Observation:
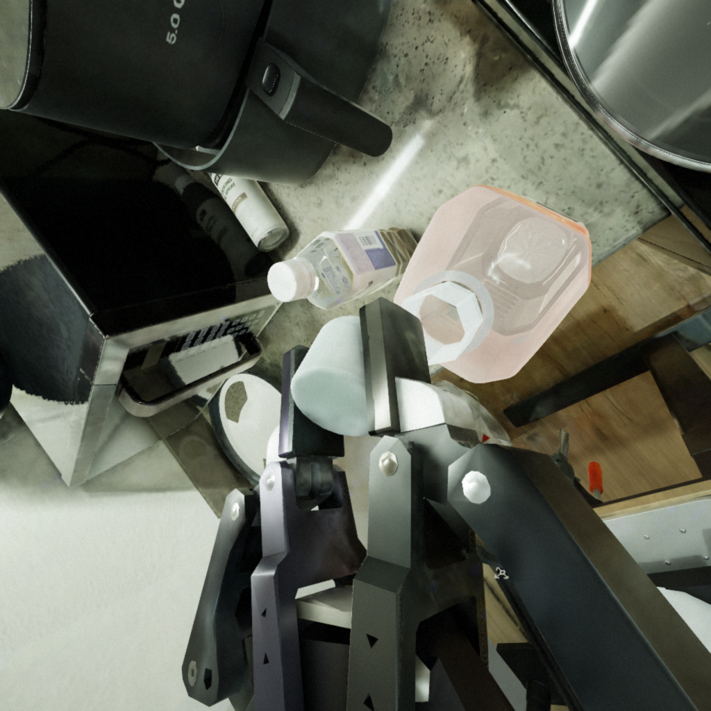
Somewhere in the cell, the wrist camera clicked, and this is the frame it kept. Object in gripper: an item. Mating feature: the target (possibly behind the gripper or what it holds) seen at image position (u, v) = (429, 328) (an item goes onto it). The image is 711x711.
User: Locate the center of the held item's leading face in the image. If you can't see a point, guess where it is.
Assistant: (360, 354)
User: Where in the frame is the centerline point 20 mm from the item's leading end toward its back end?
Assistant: (341, 398)
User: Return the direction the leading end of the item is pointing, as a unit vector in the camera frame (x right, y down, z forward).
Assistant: [0.30, -0.65, 0.70]
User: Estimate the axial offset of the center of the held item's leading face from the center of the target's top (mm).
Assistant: 15 mm
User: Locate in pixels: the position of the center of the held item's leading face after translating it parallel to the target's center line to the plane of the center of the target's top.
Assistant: (380, 341)
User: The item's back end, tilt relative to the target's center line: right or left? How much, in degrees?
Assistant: Right, 12°
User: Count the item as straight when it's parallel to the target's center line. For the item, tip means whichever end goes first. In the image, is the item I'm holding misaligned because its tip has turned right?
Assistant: No
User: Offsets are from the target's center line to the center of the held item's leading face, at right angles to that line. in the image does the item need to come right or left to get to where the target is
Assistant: right
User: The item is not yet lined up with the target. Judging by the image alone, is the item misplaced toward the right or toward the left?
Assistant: Toward the left
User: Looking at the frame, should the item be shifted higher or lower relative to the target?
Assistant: Higher
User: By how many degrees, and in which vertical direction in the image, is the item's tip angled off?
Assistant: 19° up
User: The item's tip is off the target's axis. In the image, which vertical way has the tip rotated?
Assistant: Up
